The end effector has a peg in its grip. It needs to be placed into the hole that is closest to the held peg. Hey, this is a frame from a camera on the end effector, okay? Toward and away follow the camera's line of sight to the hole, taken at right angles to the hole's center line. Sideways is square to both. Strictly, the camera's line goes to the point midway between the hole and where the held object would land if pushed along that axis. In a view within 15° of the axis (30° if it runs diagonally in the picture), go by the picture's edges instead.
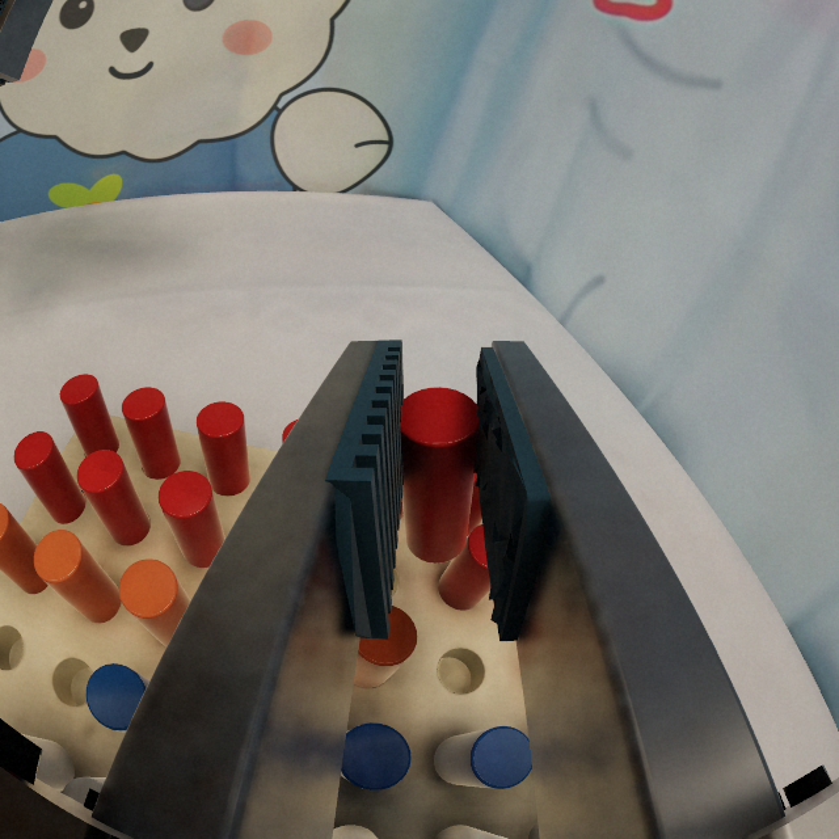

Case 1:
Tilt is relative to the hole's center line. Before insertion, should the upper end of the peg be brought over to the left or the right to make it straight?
right
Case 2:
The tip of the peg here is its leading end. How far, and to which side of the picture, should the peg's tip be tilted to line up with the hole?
14° to the left
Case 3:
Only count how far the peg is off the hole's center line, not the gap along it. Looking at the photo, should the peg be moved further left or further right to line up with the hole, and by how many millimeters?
Further left, 10 mm
